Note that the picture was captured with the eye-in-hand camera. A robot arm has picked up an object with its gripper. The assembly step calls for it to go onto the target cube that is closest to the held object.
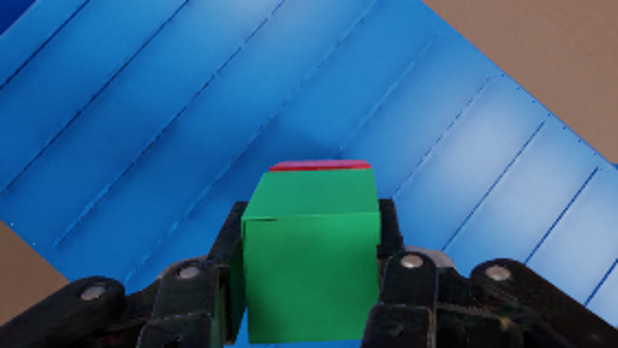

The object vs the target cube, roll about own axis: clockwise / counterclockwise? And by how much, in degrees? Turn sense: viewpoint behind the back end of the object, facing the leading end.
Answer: 1° counterclockwise
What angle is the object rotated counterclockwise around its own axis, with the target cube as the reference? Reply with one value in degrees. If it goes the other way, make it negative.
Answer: +1
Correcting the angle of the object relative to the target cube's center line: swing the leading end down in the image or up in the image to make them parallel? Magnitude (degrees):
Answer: 15° down
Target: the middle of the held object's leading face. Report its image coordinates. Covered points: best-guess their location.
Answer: (320,221)
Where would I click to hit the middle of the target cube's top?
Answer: (321,218)
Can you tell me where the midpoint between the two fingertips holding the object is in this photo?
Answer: (320,232)
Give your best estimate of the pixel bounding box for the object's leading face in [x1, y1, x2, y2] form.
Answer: [264, 168, 375, 273]
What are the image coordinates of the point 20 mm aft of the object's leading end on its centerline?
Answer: (317,251)
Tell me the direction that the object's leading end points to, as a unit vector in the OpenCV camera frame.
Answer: [-0.04, -0.14, 0.99]
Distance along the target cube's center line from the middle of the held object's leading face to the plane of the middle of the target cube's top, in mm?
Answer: Unclear from nearly end-on: probably 0 to 11 mm. A side view would help.
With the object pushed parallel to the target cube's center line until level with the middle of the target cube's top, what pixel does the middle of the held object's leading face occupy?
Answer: (321,217)
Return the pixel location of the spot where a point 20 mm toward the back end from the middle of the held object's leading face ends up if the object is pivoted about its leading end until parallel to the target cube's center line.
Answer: (318,233)
